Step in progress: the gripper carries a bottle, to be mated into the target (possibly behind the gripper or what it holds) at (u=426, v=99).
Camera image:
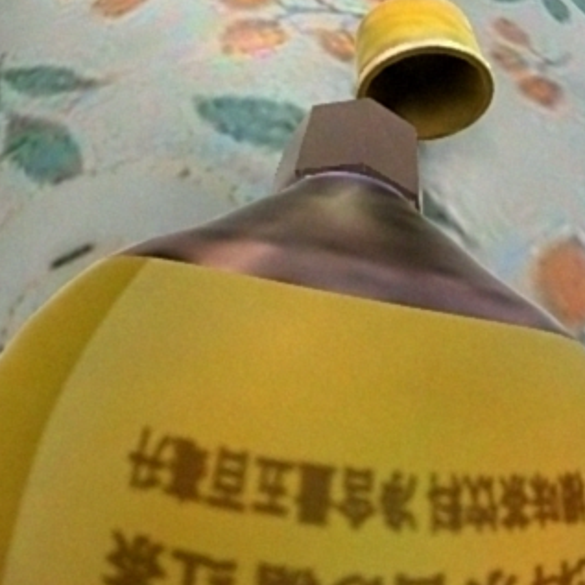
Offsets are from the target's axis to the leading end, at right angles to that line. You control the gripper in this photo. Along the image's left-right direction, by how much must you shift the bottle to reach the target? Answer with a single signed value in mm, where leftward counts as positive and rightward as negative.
-16.5 mm
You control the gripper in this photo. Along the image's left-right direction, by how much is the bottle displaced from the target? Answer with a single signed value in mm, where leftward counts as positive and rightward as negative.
+16.5 mm
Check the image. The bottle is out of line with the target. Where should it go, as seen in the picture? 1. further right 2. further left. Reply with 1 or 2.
1
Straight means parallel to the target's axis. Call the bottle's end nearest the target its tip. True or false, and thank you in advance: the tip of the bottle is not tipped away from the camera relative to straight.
False
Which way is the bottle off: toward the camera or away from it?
Toward the camera, 5.8 mm.
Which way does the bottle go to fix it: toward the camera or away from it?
Away from the camera, 5.8 mm.
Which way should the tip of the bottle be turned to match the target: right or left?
Left
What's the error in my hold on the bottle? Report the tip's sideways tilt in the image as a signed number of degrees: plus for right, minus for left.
5°
